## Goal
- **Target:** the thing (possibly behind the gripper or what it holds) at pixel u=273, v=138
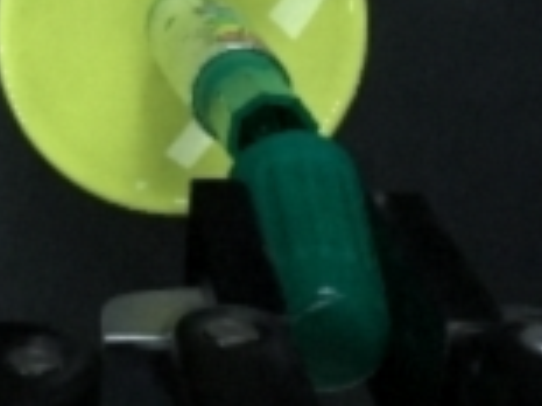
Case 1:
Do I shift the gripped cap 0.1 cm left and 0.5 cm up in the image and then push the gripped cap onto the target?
Not yet. Swing the gripped cap's tail end 19.2° up in the image, pivoting on its leading end. Then make that move, and push it straight on.
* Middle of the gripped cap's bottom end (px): [290, 185]
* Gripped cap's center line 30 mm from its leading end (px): [322, 334]
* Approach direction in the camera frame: [0.02, -0.17, 0.99]
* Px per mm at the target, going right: 7.4
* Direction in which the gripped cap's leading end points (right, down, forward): [0.04, -0.49, 0.87]
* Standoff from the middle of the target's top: 0.6 cm
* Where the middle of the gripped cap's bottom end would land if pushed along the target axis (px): [282, 174]
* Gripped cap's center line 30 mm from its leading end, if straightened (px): [337, 253]
